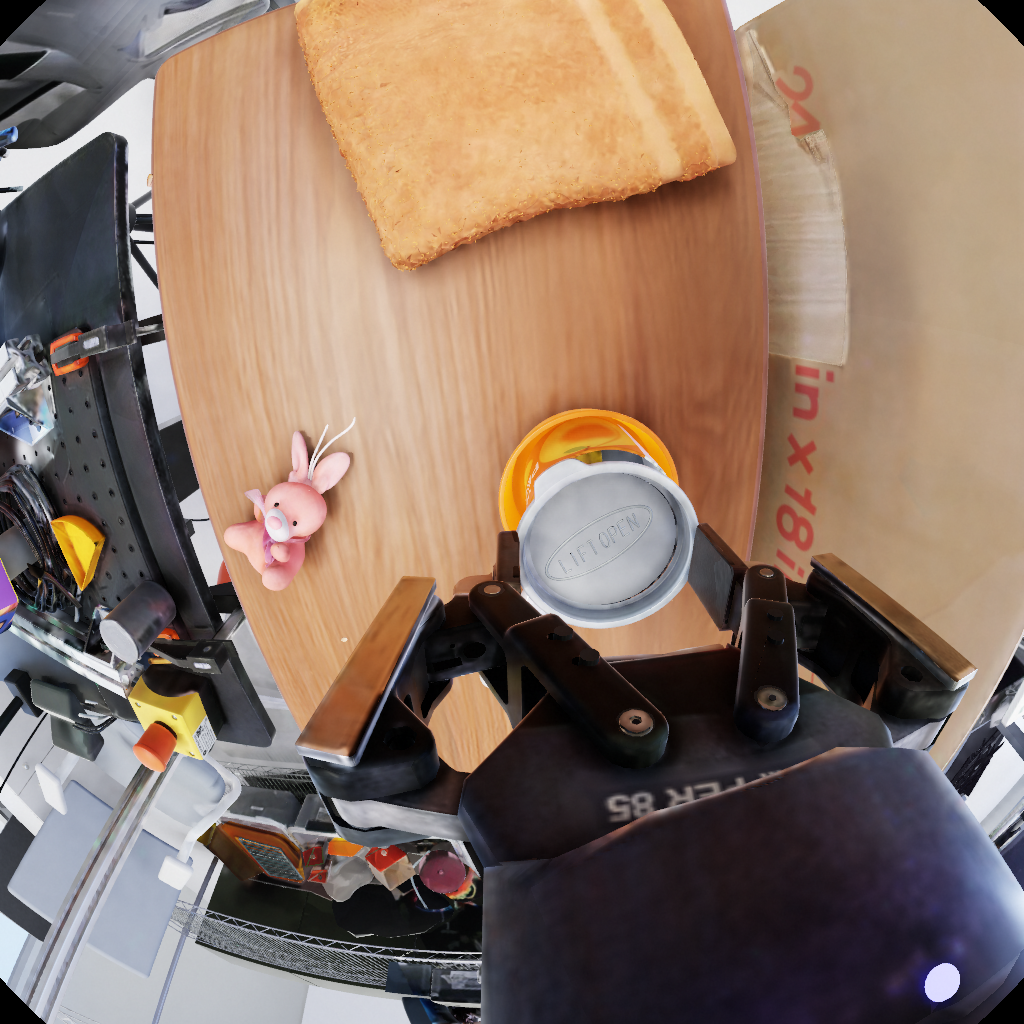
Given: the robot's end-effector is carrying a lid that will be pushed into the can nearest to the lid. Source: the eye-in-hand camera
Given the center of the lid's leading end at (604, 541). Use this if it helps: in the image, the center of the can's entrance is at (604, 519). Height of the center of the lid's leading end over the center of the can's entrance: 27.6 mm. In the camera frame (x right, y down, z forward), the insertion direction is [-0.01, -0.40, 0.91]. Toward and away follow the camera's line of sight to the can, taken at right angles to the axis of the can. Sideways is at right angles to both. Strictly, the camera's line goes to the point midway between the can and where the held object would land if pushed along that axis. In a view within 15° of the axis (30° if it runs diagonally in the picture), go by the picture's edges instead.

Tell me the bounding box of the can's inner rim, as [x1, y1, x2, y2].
[532, 449, 674, 582]
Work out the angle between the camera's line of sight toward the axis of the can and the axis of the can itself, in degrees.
27
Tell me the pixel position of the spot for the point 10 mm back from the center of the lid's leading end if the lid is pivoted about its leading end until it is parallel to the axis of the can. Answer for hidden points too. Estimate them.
(609, 555)
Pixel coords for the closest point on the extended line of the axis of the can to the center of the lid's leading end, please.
(617, 551)
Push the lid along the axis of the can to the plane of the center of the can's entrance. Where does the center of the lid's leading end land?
(592, 510)
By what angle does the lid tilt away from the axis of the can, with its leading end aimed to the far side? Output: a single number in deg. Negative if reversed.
-1
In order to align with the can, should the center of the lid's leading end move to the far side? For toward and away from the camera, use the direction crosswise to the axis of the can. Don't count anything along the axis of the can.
Yes
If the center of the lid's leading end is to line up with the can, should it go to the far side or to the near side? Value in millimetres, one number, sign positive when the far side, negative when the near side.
5.9
